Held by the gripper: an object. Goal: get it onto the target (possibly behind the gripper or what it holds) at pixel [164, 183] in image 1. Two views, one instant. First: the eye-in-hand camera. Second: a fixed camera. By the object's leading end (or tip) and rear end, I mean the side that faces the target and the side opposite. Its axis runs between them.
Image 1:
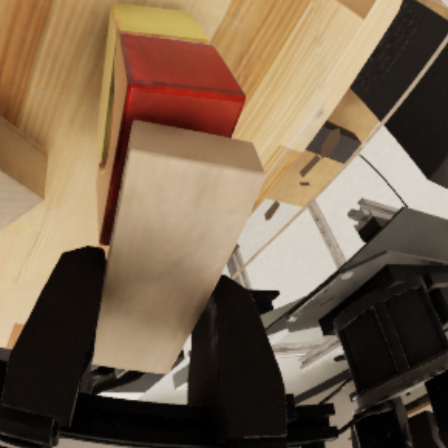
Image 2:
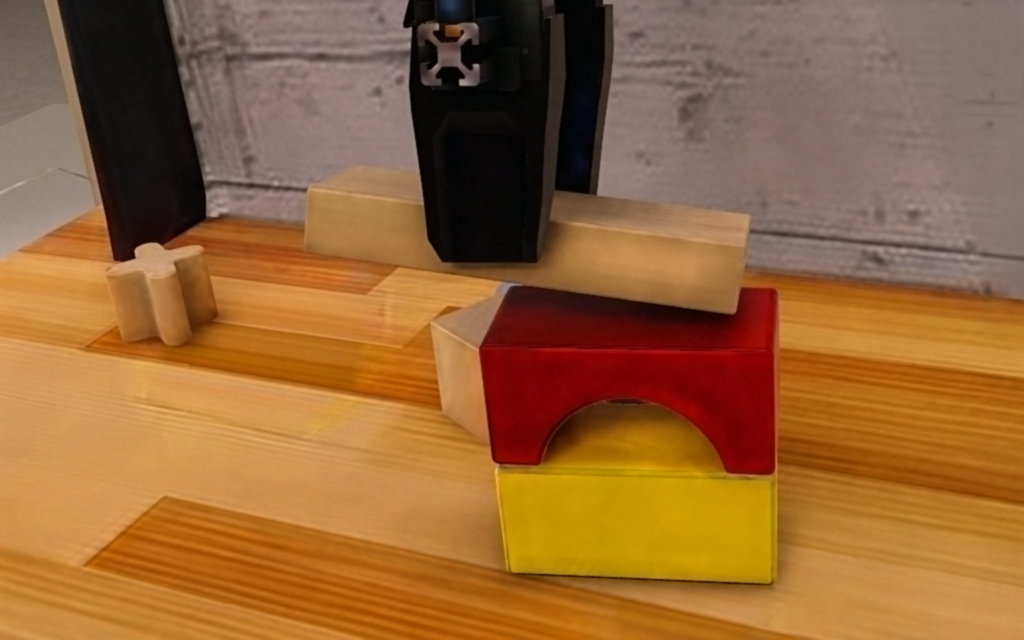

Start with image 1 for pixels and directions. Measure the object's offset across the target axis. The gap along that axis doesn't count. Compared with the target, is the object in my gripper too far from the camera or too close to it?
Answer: It's too far from the camera.
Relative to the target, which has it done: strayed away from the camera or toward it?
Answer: away
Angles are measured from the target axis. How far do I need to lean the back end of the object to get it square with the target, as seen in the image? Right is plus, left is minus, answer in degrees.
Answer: 8°
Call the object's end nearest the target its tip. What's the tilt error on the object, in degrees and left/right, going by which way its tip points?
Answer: 8° right
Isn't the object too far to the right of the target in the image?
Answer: No
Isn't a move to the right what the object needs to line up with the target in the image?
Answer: Yes
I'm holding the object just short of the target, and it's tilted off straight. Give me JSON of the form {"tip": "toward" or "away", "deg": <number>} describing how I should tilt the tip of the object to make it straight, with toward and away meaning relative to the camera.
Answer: {"tip": "toward", "deg": 11}
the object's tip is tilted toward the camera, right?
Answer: no
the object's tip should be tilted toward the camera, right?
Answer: yes
